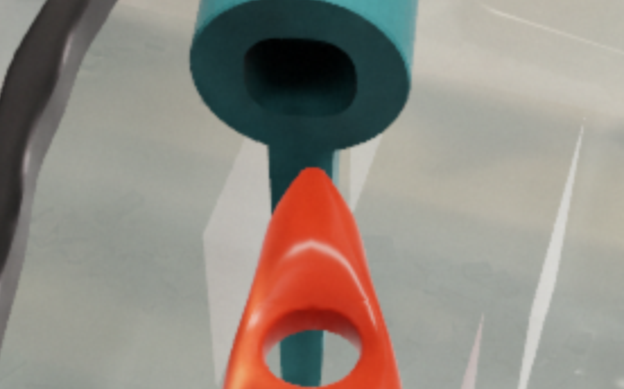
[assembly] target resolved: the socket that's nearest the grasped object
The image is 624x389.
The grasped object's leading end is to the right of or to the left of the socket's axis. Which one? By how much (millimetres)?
Right, 3.1 mm
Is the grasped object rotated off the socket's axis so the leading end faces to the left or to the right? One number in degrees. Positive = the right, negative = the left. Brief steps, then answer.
Leading end at [313, 176]
20 mm back along its center line: [312, 310]
If it were straight, that would be at [295, 310]
The difference has a component of 16.7 px to the right
At about 8.98 px/mm, that's 16.7 / 8.98 = 1.9 mm
Its tail end leans asin(1.9 / 20) = 5° that way, so its leading end points to the left
So: -5
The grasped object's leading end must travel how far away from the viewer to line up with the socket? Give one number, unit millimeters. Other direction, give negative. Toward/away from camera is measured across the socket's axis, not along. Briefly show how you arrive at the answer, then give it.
Leading end at [313, 176], socket at [300, 78]
Gap along the axis ≈ 4.6 mm
Pushed straight in, it lands at [317, 148]
Its miss has a component of 66.8 px away from the viewer
Scale that way ≈ 5.87 px/mm
Offset = 66.8 / 5.87 = 11.4 mm
So: -11.4
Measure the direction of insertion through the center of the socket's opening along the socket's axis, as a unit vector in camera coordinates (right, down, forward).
[0.03, -0.81, 0.58]
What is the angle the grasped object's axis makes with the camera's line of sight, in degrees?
48°
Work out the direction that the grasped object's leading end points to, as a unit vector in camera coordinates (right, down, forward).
[-0.06, -0.81, 0.58]
